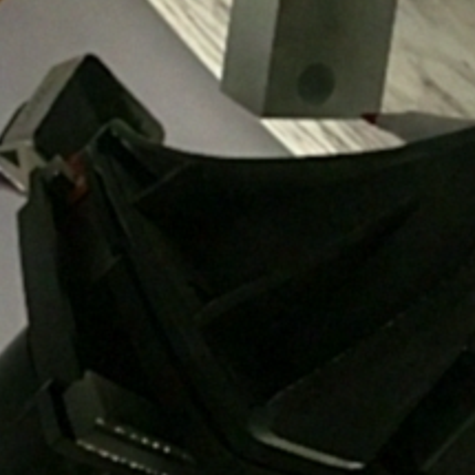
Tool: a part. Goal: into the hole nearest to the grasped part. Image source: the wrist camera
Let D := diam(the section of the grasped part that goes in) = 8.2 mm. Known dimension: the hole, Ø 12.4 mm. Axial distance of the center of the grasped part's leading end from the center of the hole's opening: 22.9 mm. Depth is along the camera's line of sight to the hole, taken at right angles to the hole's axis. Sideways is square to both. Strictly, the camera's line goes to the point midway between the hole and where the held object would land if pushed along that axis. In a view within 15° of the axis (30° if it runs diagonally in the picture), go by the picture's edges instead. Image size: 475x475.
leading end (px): [361, 116]
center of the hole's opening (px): [316, 84]
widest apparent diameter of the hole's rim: 44 px
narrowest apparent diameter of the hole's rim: 37 px
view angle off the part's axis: 45°
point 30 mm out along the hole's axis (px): [382, 113]
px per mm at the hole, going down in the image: 3.5
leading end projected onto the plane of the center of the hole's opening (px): [314, 93]
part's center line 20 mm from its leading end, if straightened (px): [414, 140]
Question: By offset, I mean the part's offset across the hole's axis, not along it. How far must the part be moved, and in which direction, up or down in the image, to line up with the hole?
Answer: 2.7 mm up
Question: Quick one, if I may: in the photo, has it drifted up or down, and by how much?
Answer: Down, 2.7 mm
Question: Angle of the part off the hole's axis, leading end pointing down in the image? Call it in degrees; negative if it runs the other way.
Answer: 9
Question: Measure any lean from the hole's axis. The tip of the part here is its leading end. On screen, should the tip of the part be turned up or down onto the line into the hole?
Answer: up
